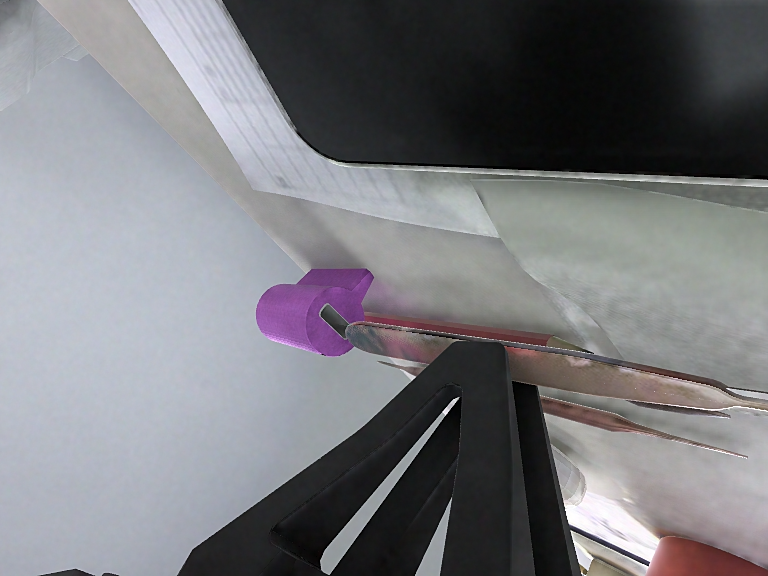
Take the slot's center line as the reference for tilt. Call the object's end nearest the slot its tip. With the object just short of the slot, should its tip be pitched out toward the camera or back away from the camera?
Back away from the camera
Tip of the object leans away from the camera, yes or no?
No
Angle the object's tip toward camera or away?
away
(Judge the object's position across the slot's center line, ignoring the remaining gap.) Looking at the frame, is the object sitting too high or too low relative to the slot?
Too low
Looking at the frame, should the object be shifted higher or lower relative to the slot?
Higher
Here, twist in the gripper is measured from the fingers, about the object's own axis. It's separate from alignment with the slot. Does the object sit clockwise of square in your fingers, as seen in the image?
Yes
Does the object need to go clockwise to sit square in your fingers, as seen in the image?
No
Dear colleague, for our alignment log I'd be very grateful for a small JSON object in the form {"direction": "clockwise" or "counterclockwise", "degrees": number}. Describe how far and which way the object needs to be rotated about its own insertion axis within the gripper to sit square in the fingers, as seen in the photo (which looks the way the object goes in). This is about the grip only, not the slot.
{"direction": "counterclockwise", "degrees": 21}
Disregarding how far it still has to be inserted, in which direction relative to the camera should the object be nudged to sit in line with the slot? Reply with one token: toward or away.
toward
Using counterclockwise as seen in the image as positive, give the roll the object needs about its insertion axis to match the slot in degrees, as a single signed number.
23
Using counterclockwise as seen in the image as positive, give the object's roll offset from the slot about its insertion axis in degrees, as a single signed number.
-23
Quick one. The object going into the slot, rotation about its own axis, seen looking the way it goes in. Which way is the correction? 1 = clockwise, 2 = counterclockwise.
2
